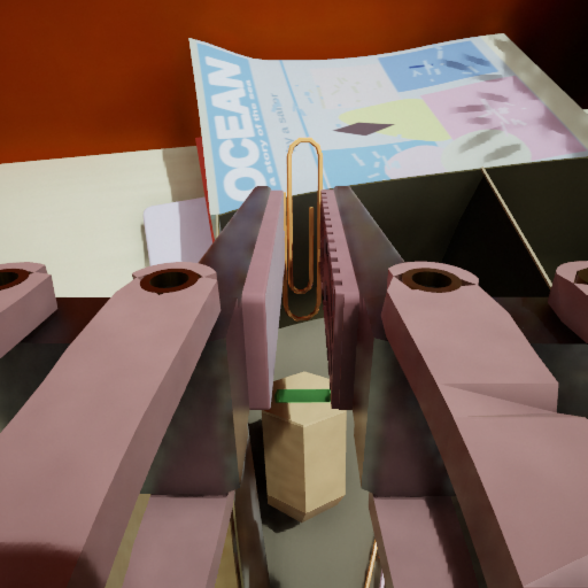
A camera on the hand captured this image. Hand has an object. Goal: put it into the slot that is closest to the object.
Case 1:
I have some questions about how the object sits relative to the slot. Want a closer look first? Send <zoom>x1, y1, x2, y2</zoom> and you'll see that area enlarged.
<zoom>140, 180, 440, 480</zoom>
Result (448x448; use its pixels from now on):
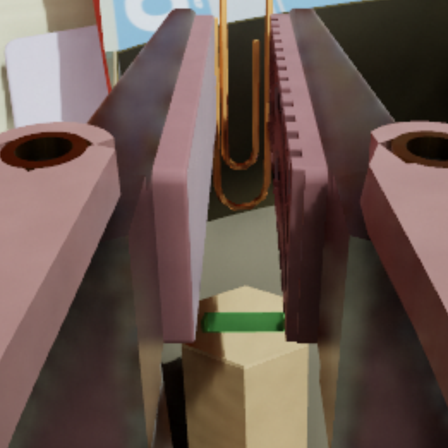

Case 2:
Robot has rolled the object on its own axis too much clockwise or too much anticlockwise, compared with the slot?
anticlockwise

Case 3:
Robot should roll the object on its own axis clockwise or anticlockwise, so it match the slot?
clockwise

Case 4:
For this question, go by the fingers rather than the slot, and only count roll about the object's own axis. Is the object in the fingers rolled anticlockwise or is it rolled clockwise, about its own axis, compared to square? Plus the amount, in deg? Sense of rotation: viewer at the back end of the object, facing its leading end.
Anticlockwise, 12 deg

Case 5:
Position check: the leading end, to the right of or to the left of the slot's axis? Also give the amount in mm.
0 mm

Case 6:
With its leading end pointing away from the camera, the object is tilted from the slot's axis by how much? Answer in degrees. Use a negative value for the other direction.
-1

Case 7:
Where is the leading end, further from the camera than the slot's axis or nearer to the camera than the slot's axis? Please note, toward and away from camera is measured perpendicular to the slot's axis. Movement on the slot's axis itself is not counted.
Further

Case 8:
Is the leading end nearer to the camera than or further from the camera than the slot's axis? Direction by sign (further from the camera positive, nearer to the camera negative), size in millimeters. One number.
3
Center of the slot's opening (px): (244, 321)
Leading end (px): (242, 209)
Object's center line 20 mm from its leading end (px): (242, 103)
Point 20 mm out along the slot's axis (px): (242, 227)
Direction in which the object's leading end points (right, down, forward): [0.01, 0.94, 0.34]
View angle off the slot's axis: 56 deg
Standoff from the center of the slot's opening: 22 mm
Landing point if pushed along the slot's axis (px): (245, 312)
